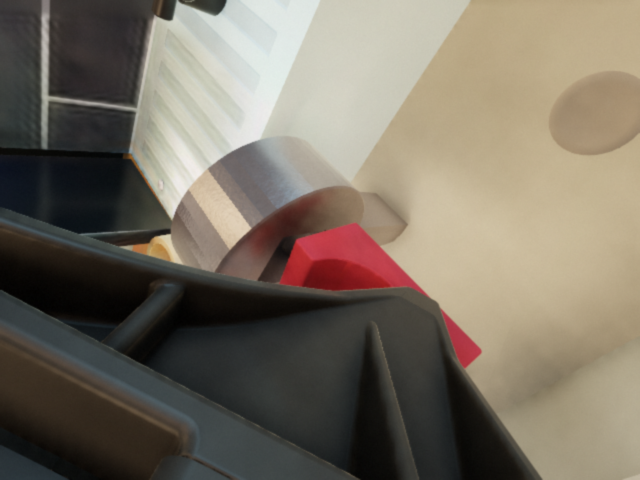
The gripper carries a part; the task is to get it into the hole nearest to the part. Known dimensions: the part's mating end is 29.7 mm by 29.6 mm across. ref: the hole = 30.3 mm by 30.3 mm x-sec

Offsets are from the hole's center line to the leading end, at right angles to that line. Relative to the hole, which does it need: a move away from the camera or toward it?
away

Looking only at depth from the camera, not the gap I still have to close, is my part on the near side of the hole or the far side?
It's on the near side.

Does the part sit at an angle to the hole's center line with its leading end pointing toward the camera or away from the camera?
Away

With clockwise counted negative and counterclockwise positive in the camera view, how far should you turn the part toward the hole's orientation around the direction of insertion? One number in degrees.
-11.2°

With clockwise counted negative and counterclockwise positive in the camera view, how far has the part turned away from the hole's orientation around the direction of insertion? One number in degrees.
+11.2°

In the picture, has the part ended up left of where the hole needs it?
No

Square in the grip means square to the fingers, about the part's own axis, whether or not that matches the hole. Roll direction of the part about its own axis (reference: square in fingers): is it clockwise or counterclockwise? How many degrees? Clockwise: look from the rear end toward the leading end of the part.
9.4 degrees counterclockwise
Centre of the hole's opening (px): (294, 258)
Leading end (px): (315, 257)
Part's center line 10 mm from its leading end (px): (330, 276)
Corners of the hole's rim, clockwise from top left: (283, 237), (334, 228), (302, 275), (251, 290)
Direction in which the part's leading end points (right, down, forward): [-0.58, -0.68, 0.45]
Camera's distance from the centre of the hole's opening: 14.1 cm
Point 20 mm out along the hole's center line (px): (322, 295)
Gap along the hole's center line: 8.8 mm
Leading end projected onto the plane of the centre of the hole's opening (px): (301, 240)
